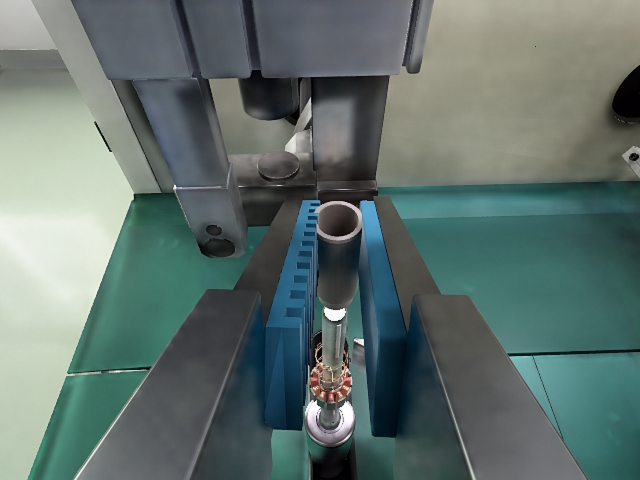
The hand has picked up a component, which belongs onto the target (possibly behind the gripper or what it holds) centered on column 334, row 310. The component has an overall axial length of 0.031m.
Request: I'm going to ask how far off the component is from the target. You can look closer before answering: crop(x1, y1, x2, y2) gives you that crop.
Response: crop(270, 210, 420, 360)
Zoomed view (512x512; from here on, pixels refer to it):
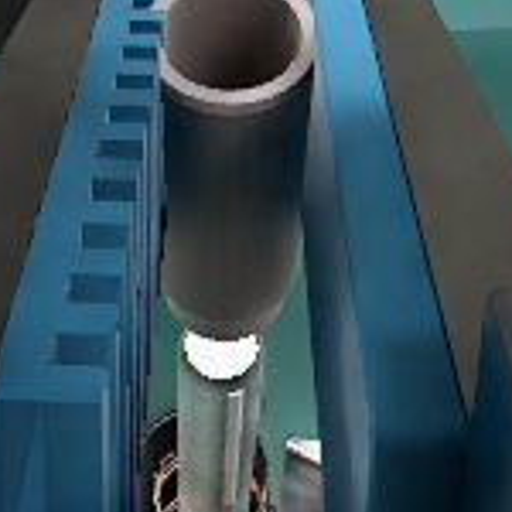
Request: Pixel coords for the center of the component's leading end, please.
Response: [224, 287]
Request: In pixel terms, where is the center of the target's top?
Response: [221, 344]
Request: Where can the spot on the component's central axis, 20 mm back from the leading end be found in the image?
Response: [227, 137]
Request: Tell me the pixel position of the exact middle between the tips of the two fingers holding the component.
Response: [230, 74]
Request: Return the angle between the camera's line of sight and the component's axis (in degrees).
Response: 29
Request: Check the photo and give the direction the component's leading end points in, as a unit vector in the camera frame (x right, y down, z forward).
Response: [0.02, 0.60, 0.80]
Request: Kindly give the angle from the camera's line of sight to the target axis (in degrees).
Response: 28
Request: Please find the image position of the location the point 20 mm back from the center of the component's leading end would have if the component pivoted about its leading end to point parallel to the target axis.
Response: [232, 129]
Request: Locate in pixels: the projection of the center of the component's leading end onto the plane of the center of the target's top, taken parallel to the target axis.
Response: [221, 363]
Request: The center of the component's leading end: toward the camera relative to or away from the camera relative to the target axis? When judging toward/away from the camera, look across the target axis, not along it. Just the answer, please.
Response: toward
